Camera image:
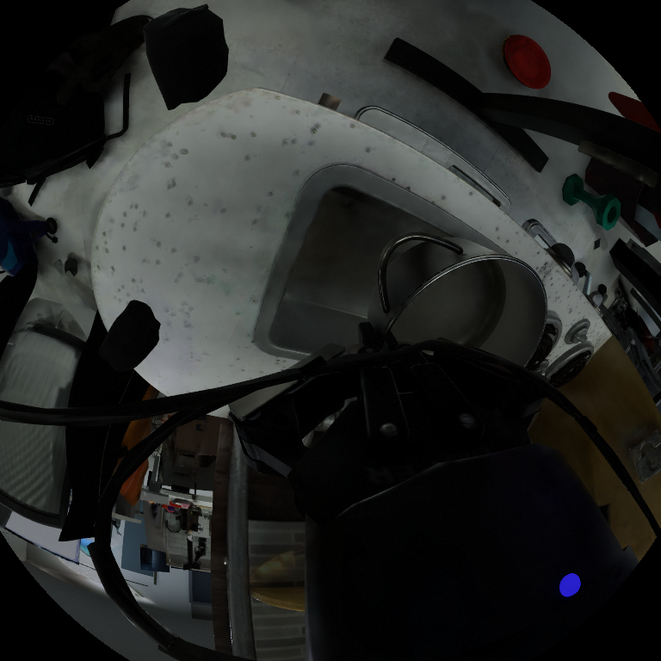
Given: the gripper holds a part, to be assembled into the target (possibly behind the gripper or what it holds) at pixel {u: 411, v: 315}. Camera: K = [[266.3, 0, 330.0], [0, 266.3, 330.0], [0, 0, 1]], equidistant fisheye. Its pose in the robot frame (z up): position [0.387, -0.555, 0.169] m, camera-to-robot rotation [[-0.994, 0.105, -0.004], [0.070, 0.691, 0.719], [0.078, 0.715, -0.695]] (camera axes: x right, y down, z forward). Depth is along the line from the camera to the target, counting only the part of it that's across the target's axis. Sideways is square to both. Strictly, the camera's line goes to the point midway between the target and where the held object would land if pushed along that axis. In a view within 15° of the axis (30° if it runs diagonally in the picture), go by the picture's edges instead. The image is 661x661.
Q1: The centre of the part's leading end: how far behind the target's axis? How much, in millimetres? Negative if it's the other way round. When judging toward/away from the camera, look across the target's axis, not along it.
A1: -16

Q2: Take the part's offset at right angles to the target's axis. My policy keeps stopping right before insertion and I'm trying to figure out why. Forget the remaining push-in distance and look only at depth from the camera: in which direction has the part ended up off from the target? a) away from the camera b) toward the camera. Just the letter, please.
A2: b

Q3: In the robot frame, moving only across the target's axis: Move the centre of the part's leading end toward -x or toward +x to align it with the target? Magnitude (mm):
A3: +x, 13 mm

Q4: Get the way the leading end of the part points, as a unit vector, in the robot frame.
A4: [0.01, 0.19, -0.98]

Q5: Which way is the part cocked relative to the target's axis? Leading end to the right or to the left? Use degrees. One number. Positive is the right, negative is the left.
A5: -6

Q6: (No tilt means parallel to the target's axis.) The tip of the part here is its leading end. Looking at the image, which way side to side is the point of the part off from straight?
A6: Left

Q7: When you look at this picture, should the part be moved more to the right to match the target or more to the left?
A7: left

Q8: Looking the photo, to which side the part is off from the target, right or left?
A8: Right

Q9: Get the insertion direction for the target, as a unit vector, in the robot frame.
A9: [0.00, 0.00, -1.00]

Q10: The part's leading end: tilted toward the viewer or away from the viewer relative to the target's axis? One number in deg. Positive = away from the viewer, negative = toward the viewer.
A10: 10

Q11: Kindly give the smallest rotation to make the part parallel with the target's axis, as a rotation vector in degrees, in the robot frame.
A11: [-11, 1, 0]
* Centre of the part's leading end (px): [436, 304]
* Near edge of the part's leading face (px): [410, 251]
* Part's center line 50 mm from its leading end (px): [464, 341]
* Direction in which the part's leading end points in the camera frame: [-0.07, -0.57, 0.82]
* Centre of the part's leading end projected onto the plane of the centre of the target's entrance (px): [429, 291]
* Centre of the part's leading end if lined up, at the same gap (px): [416, 328]
